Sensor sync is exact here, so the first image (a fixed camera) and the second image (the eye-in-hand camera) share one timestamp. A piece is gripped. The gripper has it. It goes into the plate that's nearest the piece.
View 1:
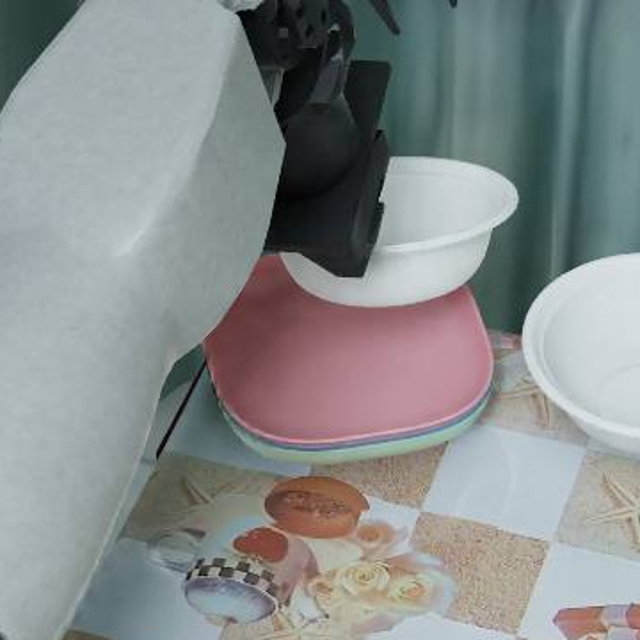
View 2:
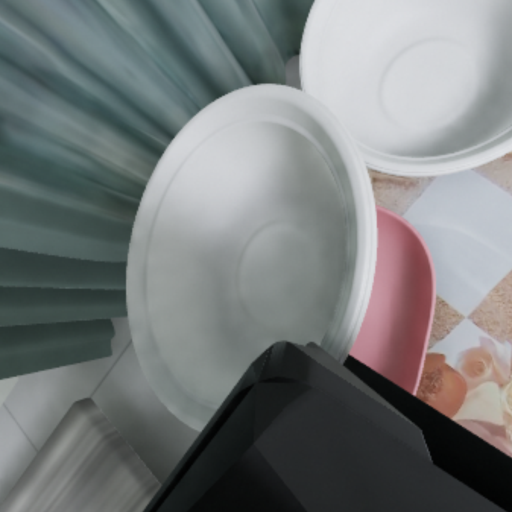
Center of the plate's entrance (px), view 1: (344, 337)
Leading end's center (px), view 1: (385, 281)
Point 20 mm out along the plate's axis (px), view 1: (344, 308)
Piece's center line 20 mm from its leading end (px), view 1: (383, 244)
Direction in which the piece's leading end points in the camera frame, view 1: [0.05, 0.92, 0.40]
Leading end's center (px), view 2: (276, 276)
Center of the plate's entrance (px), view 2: (294, 319)
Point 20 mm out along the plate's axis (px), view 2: (285, 321)
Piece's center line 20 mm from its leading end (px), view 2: (249, 270)
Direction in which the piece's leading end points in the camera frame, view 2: [0.64, 0.07, 0.77]
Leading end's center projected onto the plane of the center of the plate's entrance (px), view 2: (291, 279)
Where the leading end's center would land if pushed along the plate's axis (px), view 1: (385, 323)

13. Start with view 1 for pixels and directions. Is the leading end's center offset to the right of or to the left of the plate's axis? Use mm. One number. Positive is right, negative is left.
+21

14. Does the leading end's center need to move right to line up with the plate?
No

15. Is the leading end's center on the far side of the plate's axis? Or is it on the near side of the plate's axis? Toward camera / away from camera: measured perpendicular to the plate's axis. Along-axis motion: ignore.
Far side

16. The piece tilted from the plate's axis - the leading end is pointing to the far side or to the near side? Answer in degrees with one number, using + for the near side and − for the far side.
+21.2

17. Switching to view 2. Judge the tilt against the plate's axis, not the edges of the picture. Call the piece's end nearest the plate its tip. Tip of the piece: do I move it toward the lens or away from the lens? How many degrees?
Away from the lens, 21.0°

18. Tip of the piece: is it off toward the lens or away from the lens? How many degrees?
Toward the lens, 21.0°

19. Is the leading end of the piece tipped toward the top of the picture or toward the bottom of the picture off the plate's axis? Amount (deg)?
5.0° down

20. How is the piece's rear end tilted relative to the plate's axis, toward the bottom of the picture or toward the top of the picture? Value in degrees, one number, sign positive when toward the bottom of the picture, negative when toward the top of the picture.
-5.0
